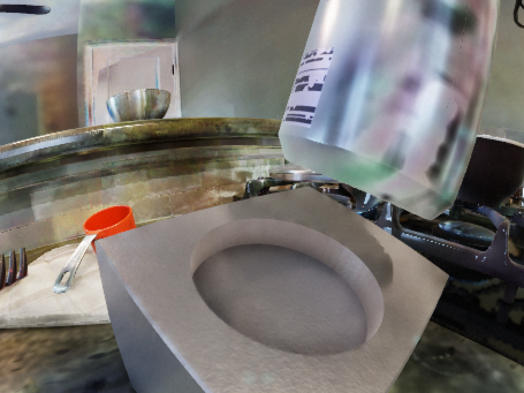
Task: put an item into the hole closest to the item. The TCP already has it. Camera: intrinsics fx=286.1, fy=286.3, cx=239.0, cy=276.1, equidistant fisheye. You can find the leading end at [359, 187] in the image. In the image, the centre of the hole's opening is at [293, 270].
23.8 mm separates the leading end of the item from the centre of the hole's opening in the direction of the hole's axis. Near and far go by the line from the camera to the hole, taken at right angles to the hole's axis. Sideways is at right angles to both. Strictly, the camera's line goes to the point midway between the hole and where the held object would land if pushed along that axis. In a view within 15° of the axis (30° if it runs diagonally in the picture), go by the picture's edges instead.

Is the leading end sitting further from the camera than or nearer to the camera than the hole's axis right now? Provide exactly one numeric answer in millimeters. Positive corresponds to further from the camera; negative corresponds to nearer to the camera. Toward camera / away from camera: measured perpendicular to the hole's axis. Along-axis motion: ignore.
21

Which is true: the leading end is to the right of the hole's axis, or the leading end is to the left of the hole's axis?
Right

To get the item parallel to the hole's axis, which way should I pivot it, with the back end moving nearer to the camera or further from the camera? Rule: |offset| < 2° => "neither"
Nearer

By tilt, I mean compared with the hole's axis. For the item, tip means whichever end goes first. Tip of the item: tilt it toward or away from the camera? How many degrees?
Away, 13.8°
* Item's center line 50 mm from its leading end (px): [403, 47]
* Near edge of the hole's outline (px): [255, 341]
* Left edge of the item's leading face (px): [284, 159]
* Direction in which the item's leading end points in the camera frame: [-0.27, 0.85, 0.44]
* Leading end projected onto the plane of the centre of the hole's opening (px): [334, 248]
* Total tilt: 13.9°
